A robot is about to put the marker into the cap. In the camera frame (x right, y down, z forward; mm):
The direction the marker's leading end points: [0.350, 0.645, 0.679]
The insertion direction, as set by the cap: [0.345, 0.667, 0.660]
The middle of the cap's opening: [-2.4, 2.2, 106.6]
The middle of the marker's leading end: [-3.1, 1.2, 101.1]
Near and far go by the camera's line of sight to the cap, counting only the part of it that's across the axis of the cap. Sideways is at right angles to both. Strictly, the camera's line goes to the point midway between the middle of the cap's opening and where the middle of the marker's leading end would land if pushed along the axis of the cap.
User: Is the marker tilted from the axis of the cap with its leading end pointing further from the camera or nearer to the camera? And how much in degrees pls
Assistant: further, 1.4°

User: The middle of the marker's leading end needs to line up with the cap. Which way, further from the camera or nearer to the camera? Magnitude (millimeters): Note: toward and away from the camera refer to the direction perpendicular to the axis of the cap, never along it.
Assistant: further, 3.3 mm

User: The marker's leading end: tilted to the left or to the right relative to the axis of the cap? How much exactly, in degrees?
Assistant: right, 0.9°
